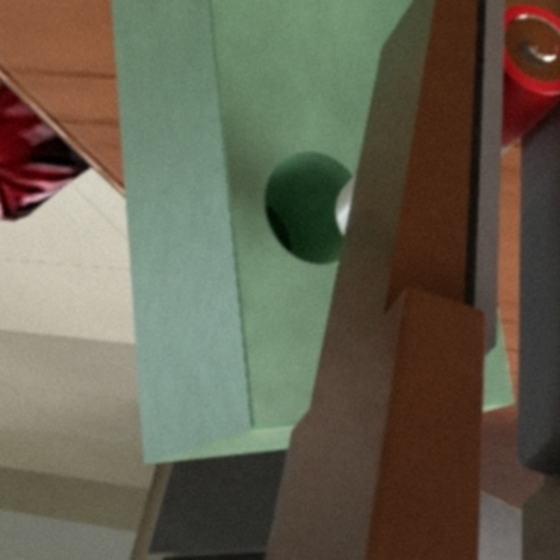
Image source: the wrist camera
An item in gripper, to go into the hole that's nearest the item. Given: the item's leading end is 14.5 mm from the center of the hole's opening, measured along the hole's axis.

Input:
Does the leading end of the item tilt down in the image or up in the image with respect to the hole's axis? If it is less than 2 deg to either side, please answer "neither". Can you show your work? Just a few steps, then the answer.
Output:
Leading end at (373, 218)
30 mm back along its center line: (480, 107)
If it were straight, that would be at (511, 148)
The difference has a component of 50.6 px up in the image
At about 9.62 px/mm, that's 50.6 / 9.62 = 5.3 mm
Its back end leans asin(5.3 / 30) = 10° that way, so its leading end points down in the image
Final answer: Down

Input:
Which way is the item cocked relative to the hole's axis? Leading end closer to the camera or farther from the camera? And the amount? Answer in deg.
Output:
1 deg farther

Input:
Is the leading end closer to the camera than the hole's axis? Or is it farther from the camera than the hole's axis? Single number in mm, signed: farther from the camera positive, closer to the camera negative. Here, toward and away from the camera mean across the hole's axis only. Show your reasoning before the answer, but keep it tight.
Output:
Leading end at (373, 218), hole at (315, 207)
Gap along the axis ≈ 14.5 mm
Pushed straight in, it lands at (318, 245)
Its miss has a component of 14.5 px closer to the camera
Scale that way ≈ 6.68 px/mm
Offset = 14.5 / 6.68 = 2.2 mm
Final answer: -2.2

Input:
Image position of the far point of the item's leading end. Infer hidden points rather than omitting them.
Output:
(404, 201)

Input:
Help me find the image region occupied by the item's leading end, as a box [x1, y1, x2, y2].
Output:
[334, 179, 411, 259]

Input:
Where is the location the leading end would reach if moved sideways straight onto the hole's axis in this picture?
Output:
(369, 177)

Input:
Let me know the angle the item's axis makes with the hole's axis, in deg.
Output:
10
